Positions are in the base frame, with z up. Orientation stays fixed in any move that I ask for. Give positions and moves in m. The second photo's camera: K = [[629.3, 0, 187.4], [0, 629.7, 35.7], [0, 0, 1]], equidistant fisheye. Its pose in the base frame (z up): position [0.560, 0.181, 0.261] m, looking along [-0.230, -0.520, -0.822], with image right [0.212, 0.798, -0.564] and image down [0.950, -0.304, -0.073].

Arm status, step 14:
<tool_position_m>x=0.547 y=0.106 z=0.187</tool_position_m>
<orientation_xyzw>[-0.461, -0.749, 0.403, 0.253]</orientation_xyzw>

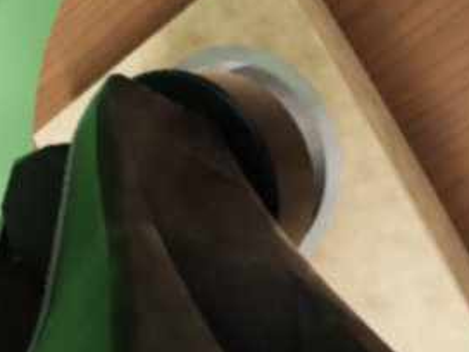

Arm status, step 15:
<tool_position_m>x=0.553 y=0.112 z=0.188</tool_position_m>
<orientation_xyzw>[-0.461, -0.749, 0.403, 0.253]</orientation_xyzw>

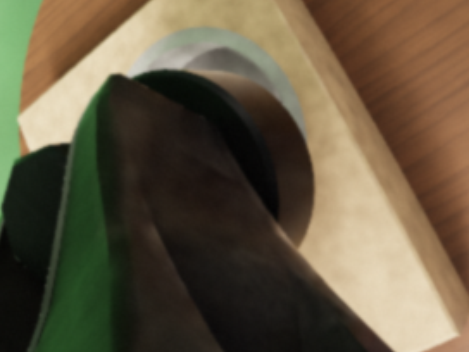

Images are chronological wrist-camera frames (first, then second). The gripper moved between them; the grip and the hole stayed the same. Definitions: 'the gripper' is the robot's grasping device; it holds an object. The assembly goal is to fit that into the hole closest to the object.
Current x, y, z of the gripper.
x=0.553 y=0.112 z=0.188
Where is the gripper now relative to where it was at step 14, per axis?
x=0.006 y=0.006 z=0.001
